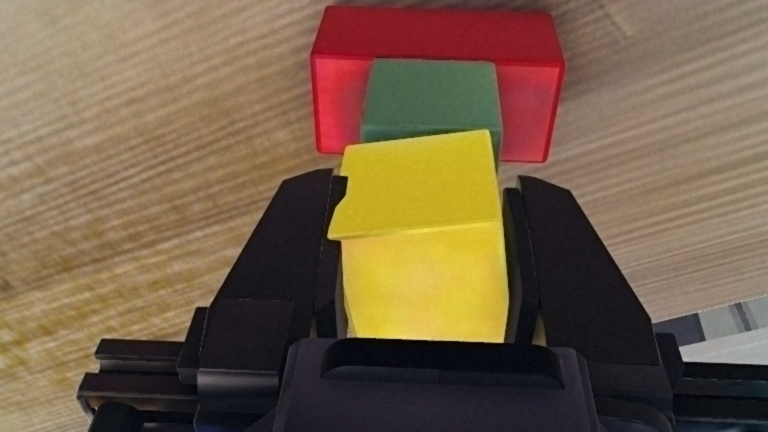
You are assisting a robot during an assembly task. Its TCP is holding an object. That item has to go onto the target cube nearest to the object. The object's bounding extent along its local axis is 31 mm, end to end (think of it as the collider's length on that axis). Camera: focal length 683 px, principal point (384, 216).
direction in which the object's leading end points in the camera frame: [0.06, -0.58, 0.81]
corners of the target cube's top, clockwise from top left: (358, 125), (504, 130), (490, 240), (362, 234)
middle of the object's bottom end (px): (425, 196)
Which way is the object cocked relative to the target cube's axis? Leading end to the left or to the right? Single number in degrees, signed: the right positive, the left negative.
-0.7
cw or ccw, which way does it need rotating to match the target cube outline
cw
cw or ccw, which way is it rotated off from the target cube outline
ccw
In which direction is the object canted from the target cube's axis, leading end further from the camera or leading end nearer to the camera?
further
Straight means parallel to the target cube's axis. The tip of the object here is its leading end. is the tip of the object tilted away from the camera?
yes
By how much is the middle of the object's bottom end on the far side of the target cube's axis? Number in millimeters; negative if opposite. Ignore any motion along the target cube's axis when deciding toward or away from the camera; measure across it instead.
-0.5
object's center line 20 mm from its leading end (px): (424, 256)
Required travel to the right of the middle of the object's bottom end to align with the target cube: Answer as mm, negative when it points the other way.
0.6
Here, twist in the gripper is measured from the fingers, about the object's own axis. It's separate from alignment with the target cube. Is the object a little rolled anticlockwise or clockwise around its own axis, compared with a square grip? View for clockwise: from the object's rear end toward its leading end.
anticlockwise
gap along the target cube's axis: 4.2 mm
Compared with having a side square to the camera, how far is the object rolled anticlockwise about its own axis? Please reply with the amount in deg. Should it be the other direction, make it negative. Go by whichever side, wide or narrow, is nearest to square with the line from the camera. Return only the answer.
8.0
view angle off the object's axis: 33.8 deg
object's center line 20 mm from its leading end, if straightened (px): (422, 262)
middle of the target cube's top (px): (428, 186)
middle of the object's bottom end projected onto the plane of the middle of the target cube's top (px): (425, 184)
